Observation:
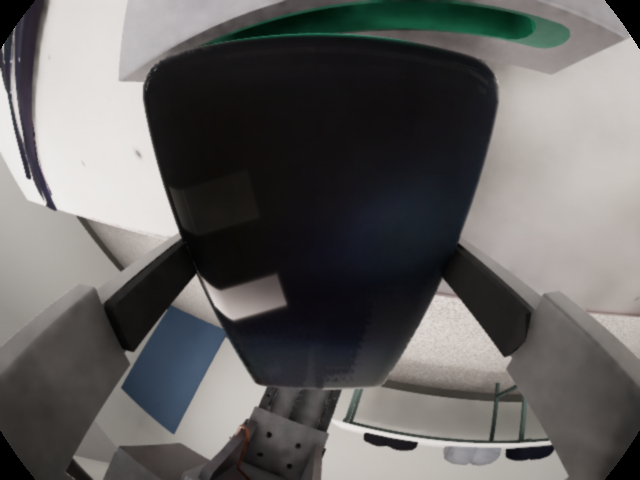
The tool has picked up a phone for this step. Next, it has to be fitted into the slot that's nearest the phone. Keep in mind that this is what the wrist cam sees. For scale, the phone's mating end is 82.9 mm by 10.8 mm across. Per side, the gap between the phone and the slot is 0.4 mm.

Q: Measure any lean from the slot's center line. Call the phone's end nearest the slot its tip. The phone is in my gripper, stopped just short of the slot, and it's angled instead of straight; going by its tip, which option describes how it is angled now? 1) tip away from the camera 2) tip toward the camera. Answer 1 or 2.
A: 2

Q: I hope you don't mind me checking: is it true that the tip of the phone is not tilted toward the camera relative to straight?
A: No

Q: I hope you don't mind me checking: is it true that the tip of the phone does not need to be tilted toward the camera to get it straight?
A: Yes
